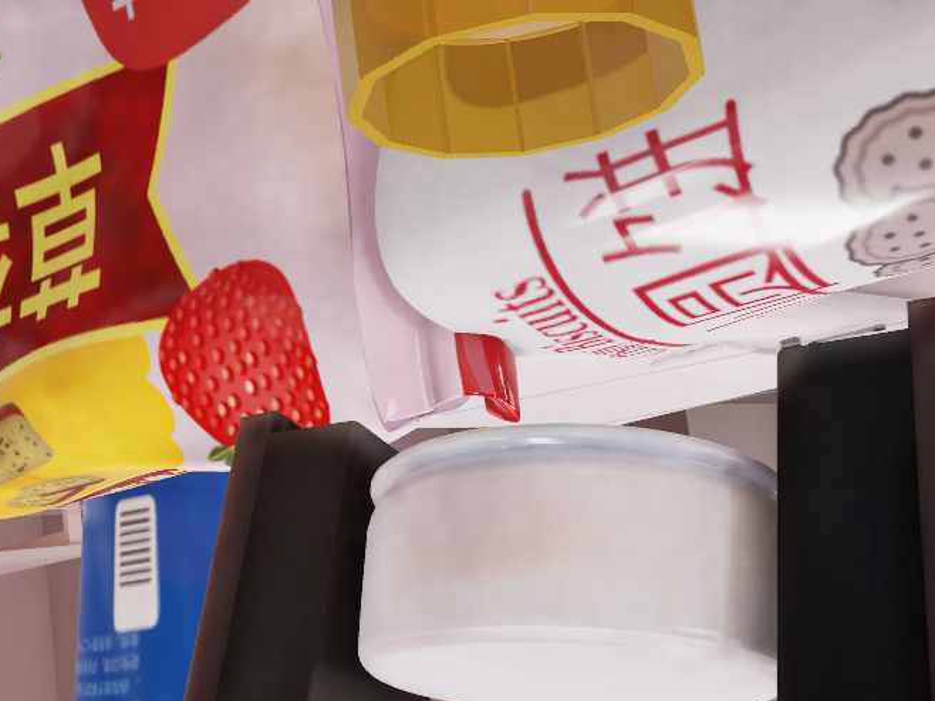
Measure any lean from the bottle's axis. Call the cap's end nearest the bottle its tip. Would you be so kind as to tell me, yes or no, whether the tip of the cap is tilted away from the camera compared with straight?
Yes
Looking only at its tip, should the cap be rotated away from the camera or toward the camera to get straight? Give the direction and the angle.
Toward the camera, 16°
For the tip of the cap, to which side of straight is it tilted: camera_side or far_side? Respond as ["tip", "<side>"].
["tip", "far_side"]
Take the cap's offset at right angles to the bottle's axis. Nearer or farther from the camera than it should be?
farther
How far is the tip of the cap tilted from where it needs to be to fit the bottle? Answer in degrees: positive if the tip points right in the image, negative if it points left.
+10°
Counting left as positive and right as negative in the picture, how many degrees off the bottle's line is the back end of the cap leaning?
10°
